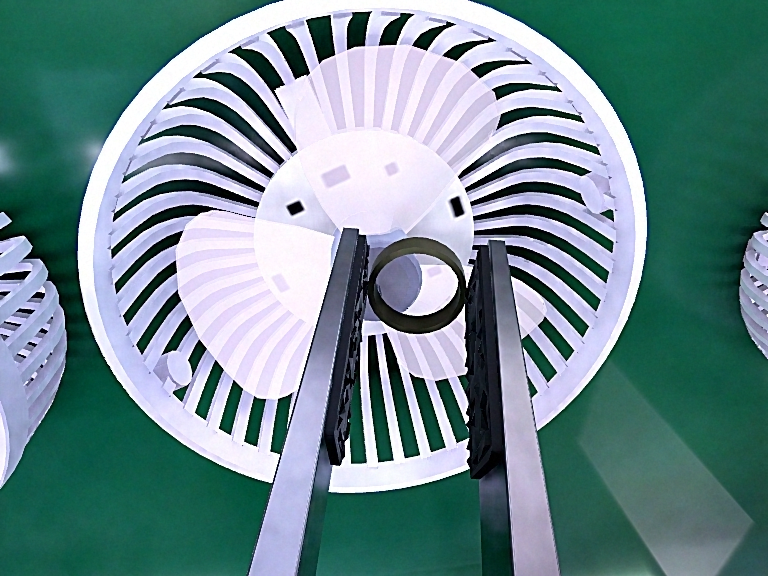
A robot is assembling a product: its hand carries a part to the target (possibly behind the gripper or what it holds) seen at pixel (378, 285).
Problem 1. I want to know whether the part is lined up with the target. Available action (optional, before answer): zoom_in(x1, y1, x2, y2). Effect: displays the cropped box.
zoom_in(290, 120, 550, 380)
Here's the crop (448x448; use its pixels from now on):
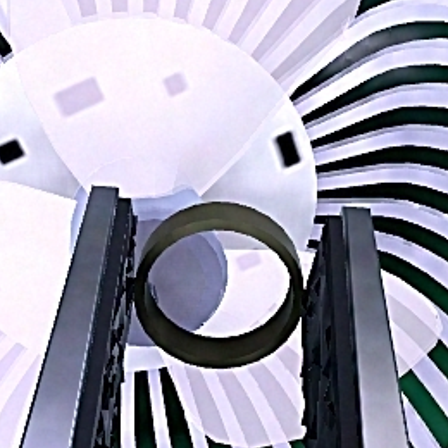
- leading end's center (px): [218, 277]
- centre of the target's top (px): [151, 285]
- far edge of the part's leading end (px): [236, 344]
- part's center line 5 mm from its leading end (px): [218, 291]
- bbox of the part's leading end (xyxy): [138, 201, 301, 345]
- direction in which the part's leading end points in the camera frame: [0.08, -0.48, 0.87]
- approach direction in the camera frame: [-0.12, -0.48, 0.87]
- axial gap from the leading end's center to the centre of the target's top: 10.2 mm
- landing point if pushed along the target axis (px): [208, 251]
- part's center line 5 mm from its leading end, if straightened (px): [224, 291]
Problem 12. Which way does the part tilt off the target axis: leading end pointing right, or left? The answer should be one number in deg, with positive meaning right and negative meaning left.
11
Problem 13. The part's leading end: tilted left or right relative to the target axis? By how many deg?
11° right
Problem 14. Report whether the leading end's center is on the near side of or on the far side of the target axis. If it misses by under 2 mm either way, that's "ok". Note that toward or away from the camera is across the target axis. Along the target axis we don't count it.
near side
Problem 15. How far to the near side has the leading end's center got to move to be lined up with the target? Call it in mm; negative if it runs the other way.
-3.3
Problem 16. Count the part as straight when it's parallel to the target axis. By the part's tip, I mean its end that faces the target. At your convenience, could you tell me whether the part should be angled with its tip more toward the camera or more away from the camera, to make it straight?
Toward
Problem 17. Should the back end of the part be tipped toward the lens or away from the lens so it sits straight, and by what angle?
Away from the lens, 4°
